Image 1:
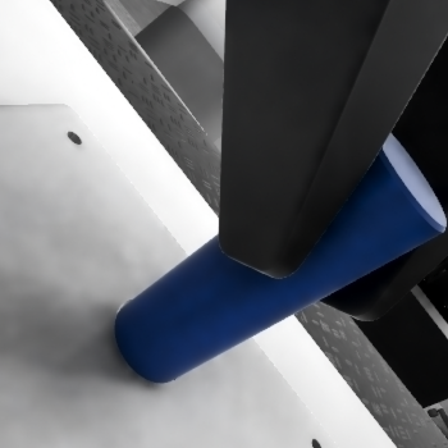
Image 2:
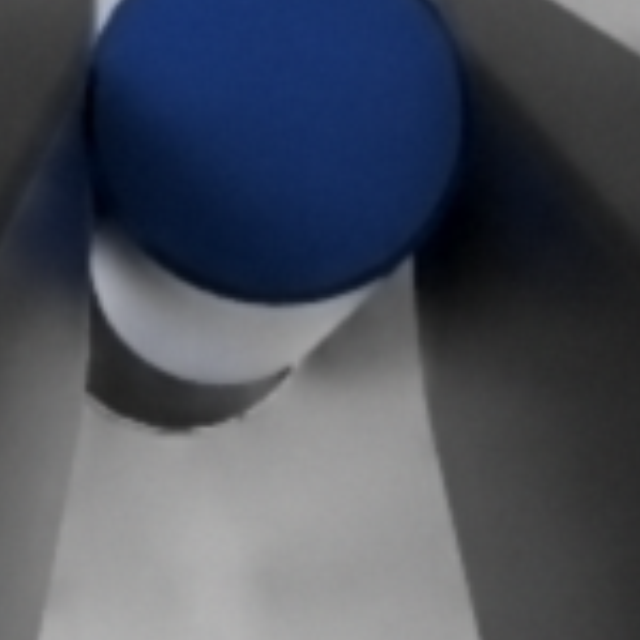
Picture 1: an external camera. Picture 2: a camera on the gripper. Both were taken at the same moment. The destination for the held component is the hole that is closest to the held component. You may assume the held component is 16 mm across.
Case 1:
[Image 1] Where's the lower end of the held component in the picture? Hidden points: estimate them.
(149, 342)
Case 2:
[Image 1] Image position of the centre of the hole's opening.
(153, 338)
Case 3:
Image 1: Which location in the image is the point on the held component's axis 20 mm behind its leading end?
(229, 289)
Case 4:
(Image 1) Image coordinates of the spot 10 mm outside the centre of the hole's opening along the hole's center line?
(189, 312)
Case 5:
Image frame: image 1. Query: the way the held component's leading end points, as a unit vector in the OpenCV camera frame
[-0.65, 0.45, 0.61]
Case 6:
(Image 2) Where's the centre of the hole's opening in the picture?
(178, 295)
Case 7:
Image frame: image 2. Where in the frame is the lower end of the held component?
(221, 256)
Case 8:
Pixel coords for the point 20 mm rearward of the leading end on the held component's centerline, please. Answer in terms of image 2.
(239, 210)
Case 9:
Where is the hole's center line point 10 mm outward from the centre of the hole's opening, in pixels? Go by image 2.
(175, 289)
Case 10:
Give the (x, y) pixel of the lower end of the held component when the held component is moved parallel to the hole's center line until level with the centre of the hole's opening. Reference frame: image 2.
(221, 257)
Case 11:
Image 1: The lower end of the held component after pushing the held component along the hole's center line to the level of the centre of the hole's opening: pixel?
(143, 346)
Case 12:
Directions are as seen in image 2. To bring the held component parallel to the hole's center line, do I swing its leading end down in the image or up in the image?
up
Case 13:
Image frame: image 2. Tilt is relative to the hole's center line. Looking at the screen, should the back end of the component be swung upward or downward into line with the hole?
downward
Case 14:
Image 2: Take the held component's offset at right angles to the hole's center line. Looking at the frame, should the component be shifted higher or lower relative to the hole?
Lower
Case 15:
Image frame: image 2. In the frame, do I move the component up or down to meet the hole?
down
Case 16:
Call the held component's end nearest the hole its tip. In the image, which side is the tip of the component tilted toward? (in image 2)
Left
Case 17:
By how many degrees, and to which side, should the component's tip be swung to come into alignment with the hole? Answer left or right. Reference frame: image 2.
2 degrees, right
